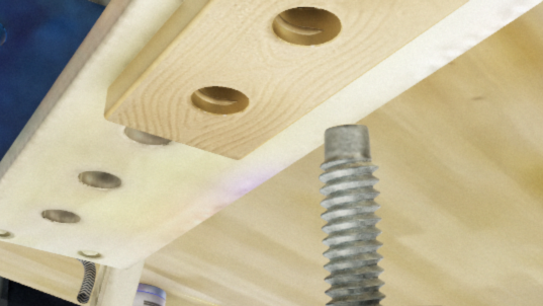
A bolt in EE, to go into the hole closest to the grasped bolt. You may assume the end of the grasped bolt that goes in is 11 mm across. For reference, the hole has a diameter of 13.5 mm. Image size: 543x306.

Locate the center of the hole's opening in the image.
[306, 27]
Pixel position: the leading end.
[346, 127]
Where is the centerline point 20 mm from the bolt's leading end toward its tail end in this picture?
[351, 232]
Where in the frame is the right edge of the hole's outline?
[341, 28]
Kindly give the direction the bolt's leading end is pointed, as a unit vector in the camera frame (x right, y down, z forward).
[-0.05, -1.00, 0.02]
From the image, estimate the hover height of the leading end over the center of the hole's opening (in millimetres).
20.8
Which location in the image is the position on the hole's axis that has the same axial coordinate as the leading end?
[299, 122]
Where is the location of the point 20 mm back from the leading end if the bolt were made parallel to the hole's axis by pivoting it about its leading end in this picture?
[340, 225]
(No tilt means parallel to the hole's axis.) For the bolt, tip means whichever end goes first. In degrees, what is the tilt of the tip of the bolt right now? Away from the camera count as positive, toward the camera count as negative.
-16°
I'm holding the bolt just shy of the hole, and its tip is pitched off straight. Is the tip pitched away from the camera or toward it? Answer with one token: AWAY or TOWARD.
TOWARD
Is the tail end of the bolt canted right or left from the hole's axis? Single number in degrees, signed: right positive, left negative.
+7
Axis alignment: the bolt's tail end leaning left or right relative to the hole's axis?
right
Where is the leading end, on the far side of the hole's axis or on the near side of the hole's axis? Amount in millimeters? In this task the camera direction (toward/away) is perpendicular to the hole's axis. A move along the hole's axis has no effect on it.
1.2 mm to the far side
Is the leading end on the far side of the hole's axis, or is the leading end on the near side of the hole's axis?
far side
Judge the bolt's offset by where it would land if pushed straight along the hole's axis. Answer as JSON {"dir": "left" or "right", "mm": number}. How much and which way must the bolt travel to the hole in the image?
{"dir": "left", "mm": 8.8}
